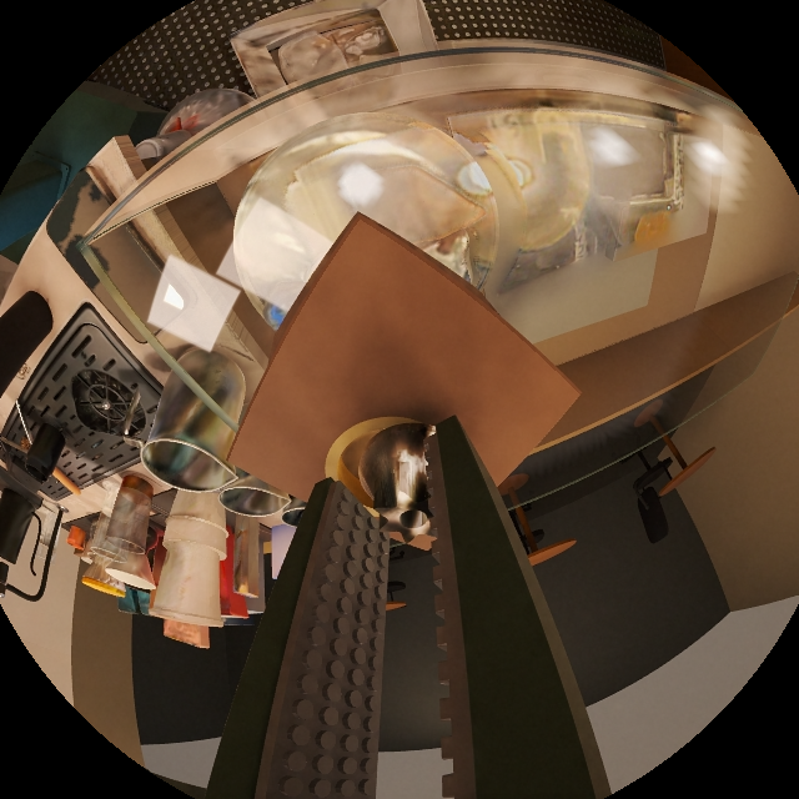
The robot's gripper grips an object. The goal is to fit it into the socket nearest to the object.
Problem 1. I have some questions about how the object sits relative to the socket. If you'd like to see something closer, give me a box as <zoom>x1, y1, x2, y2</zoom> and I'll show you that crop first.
<zoom>270, 340, 560, 630</zoom>
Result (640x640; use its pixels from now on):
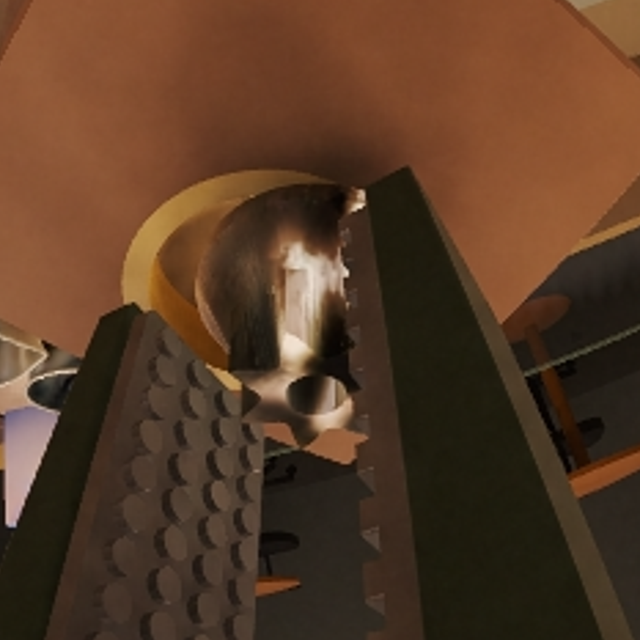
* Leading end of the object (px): [313, 282]
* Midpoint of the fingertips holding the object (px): [301, 350]
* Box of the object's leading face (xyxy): [199, 183, 427, 362]
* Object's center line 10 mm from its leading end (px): [314, 340]
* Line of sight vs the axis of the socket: 39°
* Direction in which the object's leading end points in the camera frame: [0.02, -0.43, 0.90]
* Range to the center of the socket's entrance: 8.6 cm
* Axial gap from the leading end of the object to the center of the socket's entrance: 4.2 mm
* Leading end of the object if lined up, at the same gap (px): [266, 316]
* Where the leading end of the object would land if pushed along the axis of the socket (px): [309, 261]
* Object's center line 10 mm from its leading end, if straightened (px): [323, 339]

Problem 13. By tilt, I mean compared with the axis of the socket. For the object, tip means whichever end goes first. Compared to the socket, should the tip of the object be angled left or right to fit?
Left.

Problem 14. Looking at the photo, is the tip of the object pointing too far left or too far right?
It's pointing too far right.

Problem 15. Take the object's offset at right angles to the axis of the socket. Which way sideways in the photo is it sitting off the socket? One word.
right

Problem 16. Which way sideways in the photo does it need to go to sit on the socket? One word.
left

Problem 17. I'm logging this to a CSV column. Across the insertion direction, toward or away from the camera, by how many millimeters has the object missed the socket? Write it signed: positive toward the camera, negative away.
4.4

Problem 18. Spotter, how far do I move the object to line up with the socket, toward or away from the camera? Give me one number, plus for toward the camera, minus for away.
-4.4 mm
